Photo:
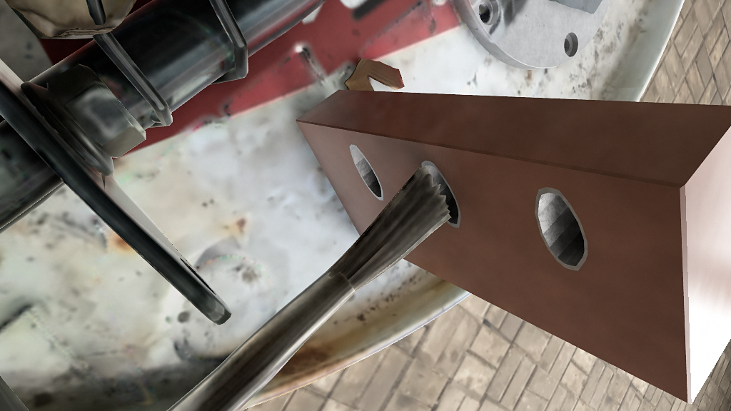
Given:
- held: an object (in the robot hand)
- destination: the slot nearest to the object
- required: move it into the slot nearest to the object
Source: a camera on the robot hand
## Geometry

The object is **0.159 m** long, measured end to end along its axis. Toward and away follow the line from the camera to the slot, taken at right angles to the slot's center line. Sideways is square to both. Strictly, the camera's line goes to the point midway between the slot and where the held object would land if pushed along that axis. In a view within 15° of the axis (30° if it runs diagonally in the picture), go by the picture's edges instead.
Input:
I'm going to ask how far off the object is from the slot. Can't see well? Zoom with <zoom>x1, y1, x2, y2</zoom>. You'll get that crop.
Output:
<zoom>220, 50, 540, 370</zoom>
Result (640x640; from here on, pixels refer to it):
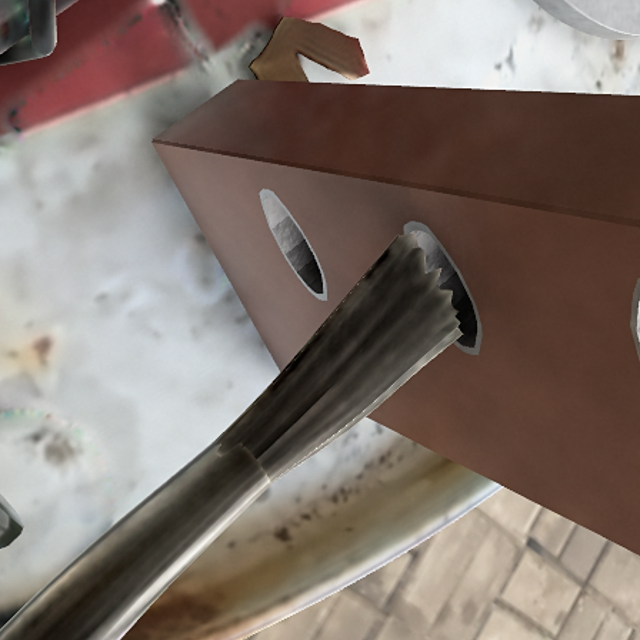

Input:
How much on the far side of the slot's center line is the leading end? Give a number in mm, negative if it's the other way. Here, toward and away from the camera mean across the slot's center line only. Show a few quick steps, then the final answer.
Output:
Leading end at (436,281), slot at (444,291)
Gap along the axis ≈ 1.9 mm
Pushed straight in, it lands at (446,272)
Its miss has a component of 15.2 px to the near side
Scale that way ≈ 4.06 px/mm
Offset = 15.2 / 4.06 = 3.7 mm
=> -3.7

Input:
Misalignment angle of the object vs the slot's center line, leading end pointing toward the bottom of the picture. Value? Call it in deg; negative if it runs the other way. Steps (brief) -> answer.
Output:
Leading end at (436,281)
50 mm back along its center line: (97,581)
If it were straight, that would be at (100,585)
The difference has a component of 5.8 px toward the top of the picture
At about 10.23 px/mm, that's 5.8 / 10.23 = 0.6 mm
Its rear end leans asin(0.6 / 50) = 1° that way, so its leading end points toward the bottom of the picture
=> 1

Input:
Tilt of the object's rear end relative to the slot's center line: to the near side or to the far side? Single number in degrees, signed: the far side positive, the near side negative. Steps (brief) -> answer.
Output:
If it were straight, the object would be seen about 62° from end-on
It's seen about 61° from end-on
Its rear end leans 62 - 61 = 1° to the near side, so its leading end points to the far side
=> -1
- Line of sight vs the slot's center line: 62°
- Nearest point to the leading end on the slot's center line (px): (433,301)
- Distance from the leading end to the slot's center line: 4.0 mm
